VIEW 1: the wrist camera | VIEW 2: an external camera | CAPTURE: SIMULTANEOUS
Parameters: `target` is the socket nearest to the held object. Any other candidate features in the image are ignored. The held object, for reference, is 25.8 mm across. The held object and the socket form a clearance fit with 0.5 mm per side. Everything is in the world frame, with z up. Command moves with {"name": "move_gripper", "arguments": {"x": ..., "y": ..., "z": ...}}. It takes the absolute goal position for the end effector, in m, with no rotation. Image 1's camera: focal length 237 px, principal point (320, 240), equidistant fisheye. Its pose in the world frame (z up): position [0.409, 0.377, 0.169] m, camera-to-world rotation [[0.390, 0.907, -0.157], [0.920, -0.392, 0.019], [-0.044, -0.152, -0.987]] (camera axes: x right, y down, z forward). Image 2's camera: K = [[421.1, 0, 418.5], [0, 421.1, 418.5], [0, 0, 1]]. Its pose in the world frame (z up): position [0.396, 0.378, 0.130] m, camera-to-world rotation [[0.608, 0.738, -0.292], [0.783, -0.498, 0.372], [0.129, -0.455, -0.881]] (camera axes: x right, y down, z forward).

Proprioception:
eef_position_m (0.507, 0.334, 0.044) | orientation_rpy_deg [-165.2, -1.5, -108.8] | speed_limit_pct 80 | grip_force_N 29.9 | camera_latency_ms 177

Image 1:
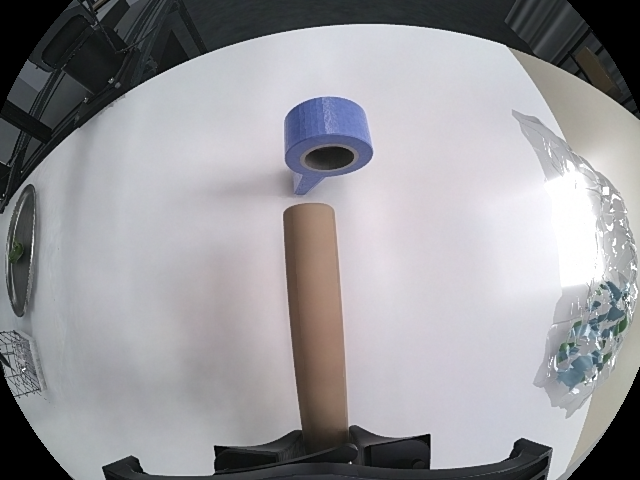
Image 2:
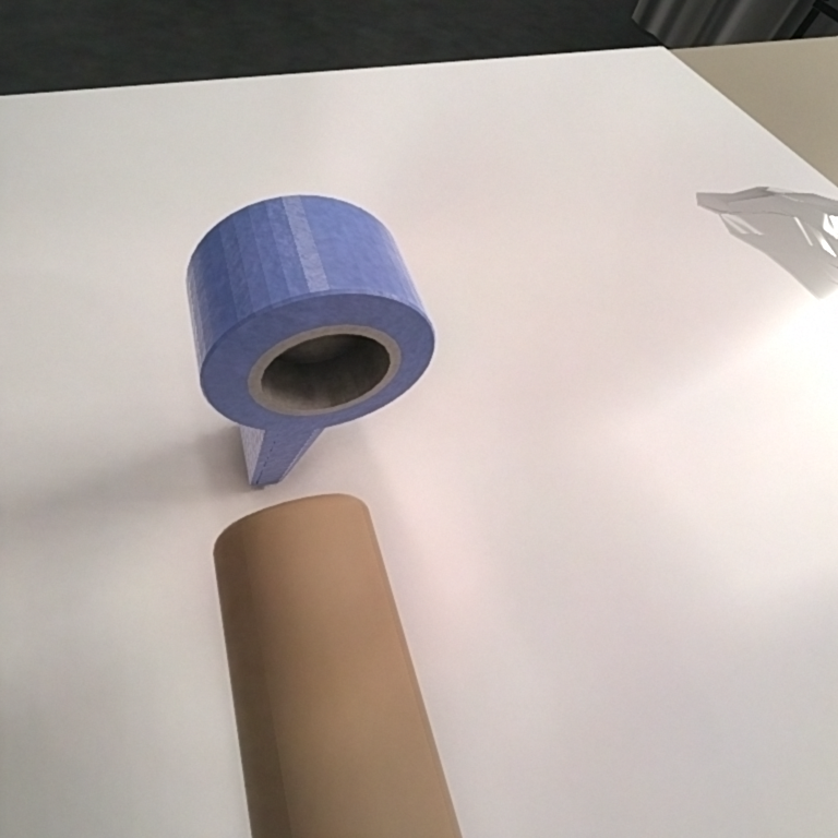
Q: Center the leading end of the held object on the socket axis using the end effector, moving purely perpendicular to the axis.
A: {"name": "move_gripper", "arguments": {"x": 0.511, "y": 0.346, "z": 0.043}}
